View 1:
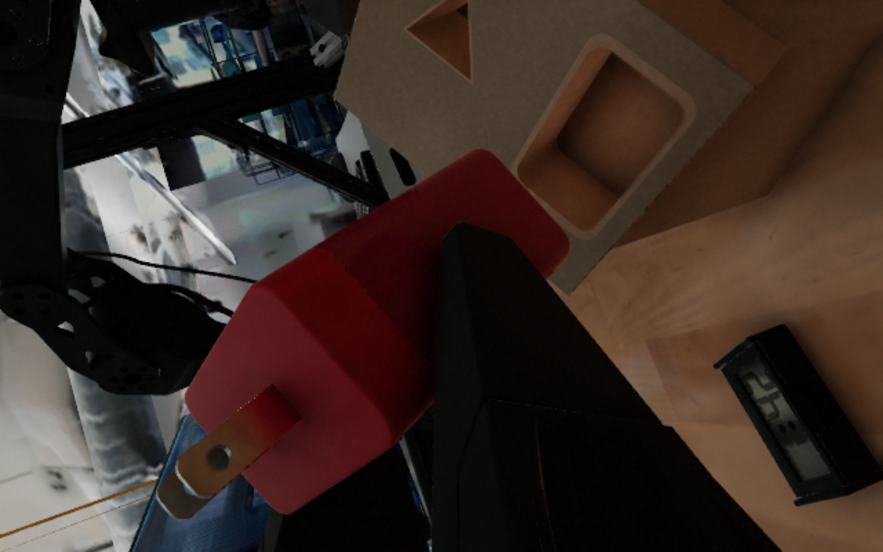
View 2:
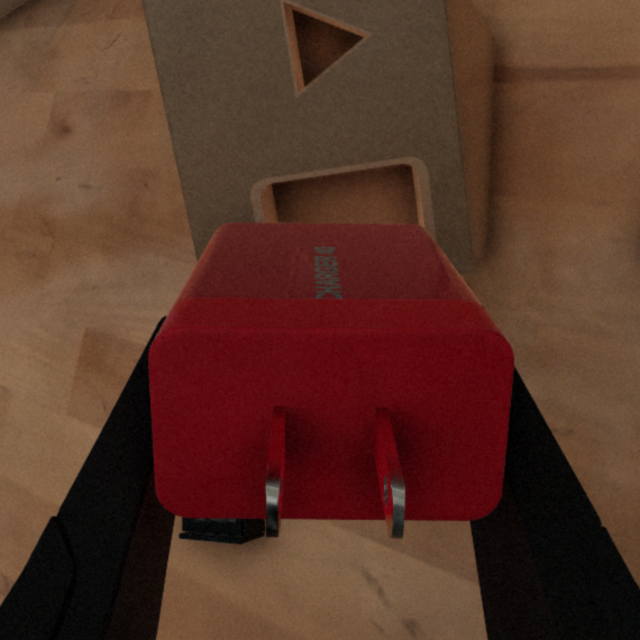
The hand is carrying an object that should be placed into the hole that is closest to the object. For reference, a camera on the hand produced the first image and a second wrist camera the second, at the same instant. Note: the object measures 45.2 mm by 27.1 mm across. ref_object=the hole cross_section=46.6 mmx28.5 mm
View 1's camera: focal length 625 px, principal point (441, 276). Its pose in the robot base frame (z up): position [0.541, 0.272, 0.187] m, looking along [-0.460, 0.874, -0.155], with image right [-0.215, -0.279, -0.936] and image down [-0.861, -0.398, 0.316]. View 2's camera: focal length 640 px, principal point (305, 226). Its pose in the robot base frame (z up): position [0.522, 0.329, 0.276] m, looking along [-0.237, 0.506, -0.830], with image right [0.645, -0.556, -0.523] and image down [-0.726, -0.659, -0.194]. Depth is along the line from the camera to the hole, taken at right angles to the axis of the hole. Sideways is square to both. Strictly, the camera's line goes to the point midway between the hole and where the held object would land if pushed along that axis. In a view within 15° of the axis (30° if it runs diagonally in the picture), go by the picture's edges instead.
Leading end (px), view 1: (465, 254)
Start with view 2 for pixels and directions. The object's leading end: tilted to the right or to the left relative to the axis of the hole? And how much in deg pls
4° left
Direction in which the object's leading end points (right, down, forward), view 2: [0.00, -0.24, 0.97]
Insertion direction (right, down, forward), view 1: [0.57, -0.49, 0.66]
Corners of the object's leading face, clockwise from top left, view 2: (211, 220), (432, 222), (425, 345), (215, 343)
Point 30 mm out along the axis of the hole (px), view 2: (341, 249)
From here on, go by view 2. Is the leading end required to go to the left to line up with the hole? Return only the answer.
No
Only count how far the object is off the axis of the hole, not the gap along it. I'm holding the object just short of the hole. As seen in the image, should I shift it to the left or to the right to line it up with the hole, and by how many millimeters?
To the right, 3.6 mm
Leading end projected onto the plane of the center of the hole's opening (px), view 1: (582, 154)
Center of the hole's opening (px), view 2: (343, 220)
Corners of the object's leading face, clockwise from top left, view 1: (482, 136), (582, 246), (452, 348), (375, 261)
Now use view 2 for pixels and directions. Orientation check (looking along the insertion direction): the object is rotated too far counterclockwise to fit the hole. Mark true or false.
False
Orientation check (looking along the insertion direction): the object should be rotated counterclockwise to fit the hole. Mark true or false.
True
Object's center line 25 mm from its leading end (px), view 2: (324, 332)
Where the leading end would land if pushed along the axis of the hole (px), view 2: (331, 220)
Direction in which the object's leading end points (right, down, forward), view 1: [0.54, -0.45, 0.71]
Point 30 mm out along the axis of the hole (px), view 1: (537, 193)
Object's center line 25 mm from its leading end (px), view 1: (394, 314)
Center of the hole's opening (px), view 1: (591, 147)
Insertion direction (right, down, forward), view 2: [0.08, -0.25, 0.97]
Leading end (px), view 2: (321, 284)
